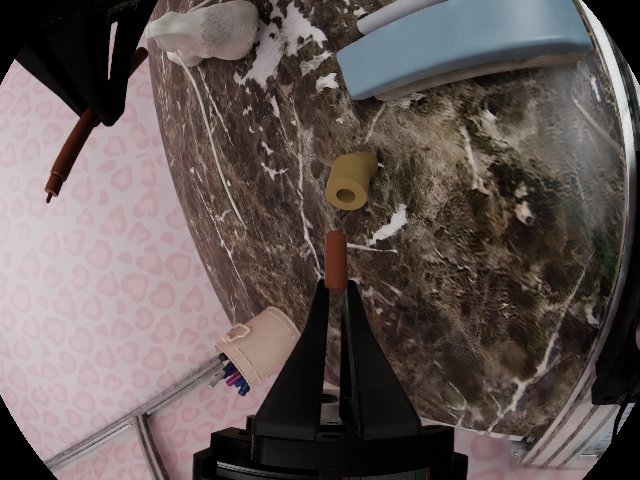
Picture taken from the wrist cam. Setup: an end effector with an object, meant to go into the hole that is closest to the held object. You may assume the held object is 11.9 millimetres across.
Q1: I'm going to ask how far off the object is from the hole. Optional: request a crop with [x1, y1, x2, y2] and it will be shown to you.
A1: [240, 140, 410, 310]
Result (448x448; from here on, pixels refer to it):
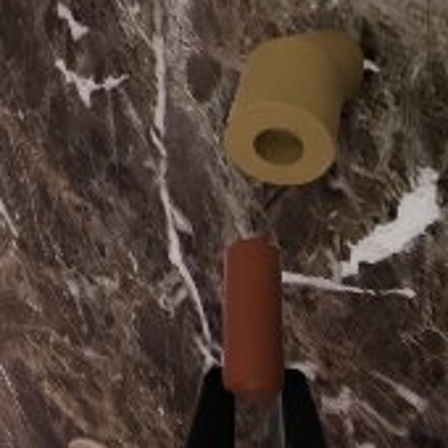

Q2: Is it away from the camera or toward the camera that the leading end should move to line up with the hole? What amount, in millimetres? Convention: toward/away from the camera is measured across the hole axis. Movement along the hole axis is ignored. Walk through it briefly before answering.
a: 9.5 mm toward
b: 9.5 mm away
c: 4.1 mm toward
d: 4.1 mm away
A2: Leading end at (252, 249), hole at (278, 147)
Gap along the axis ≈ 35.2 mm
Pushed straight in, it lands at (278, 135)
Its miss has a component of 11.6 px toward the camera
Scale that way ≈ 2.86 px/mm
Offset = 11.6 / 2.86 = 4.1 mm
Final answer: d

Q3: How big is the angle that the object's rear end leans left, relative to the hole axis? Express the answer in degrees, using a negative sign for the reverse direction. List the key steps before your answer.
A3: Leading end at (252, 249)
30 mm back along its center line: (253, 386)
If it were straight, that would be at (222, 376)
The difference has a component of 33.1 px right
At about 5.28 px/mm, that's 33.1 / 5.28 = 6.3 mm
Its rear end leans asin(6.3 / 30) = 12° that way, so its leading end points left
Final answer: -12

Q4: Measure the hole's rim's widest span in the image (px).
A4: 51 px

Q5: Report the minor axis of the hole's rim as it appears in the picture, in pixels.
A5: 36 px

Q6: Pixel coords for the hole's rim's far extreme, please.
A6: (274, 164)

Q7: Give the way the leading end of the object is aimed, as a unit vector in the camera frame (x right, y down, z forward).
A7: [0.02, -0.88, 0.47]

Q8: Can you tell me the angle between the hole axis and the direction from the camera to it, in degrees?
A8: 45 degrees
